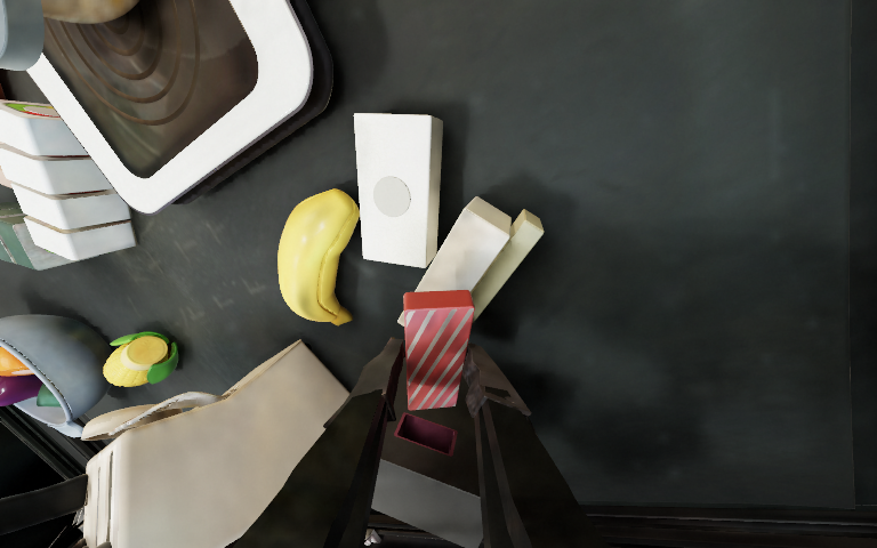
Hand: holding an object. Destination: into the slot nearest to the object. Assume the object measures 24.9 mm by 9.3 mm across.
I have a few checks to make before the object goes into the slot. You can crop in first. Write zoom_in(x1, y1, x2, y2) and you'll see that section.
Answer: zoom_in(290, 200, 560, 470)
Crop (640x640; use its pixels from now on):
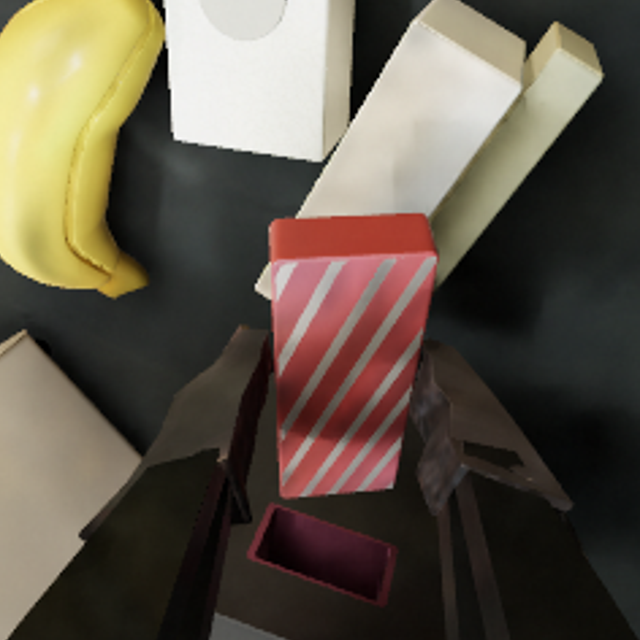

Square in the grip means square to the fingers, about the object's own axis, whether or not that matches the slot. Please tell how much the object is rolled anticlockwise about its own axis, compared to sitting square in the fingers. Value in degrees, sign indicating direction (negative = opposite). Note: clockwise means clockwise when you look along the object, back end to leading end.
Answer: +8

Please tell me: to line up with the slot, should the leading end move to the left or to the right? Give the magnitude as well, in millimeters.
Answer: right, 1 mm

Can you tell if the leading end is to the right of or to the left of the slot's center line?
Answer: left

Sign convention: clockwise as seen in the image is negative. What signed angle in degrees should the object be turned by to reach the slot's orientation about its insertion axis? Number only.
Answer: -23

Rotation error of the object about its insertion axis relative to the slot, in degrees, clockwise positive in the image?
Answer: -23

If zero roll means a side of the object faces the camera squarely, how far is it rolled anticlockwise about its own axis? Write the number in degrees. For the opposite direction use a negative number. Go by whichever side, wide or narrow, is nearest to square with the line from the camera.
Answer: +10

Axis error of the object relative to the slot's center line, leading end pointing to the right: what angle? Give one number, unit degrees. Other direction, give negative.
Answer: +4

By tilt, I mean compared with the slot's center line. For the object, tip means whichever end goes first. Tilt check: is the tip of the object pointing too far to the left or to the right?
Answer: right

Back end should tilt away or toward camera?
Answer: away

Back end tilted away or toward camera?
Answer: toward

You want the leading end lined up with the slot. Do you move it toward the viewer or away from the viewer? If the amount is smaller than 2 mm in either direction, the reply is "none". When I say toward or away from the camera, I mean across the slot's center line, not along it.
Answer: toward

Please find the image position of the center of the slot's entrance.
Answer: (324, 552)

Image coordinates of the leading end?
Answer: (336, 473)

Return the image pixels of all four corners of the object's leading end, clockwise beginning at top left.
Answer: (279, 458), (387, 449), (394, 489), (280, 500)

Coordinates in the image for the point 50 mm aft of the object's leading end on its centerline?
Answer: (346, 337)

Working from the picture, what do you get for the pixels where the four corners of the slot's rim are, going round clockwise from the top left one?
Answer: (275, 506), (391, 547), (378, 602), (254, 556)

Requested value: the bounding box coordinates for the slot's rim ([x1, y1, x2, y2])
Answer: [254, 506, 391, 602]

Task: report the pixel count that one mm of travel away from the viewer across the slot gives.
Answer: 4.1

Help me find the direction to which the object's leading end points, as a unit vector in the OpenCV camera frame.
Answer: [-0.05, 0.77, 0.64]

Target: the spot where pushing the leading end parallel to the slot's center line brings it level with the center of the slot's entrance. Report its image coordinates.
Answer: (323, 534)
